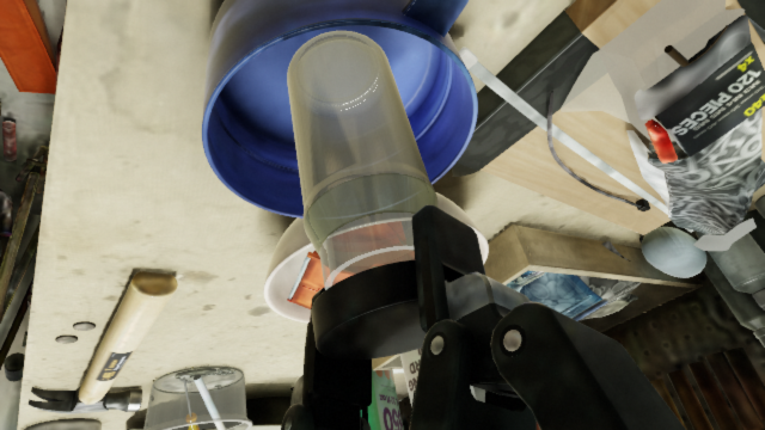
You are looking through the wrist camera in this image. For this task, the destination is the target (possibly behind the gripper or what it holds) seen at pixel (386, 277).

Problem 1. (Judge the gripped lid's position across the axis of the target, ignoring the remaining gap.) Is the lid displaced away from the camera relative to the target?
No

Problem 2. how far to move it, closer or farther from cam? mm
farther, 2 mm
